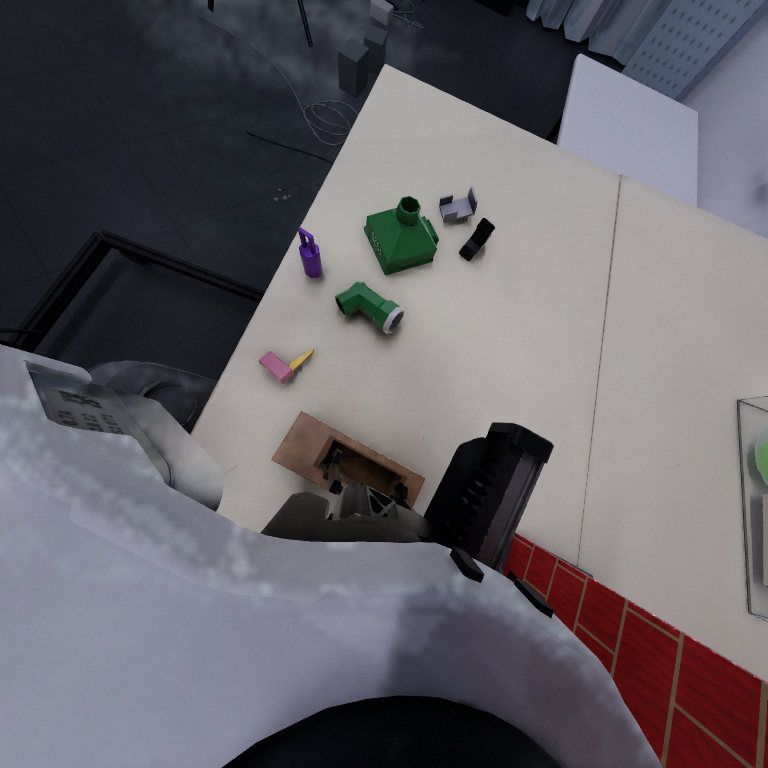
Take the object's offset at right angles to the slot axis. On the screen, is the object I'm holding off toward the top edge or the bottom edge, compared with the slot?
bottom

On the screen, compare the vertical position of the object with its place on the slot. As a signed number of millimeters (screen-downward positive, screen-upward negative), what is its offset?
+3.0 mm

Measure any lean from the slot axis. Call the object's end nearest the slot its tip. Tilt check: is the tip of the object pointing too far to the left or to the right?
left

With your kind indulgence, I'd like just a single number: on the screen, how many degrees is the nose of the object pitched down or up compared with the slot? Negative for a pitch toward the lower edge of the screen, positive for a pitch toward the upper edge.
+8°

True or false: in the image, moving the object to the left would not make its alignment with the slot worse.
True

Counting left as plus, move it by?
2.0 mm

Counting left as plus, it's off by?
-2.0 mm
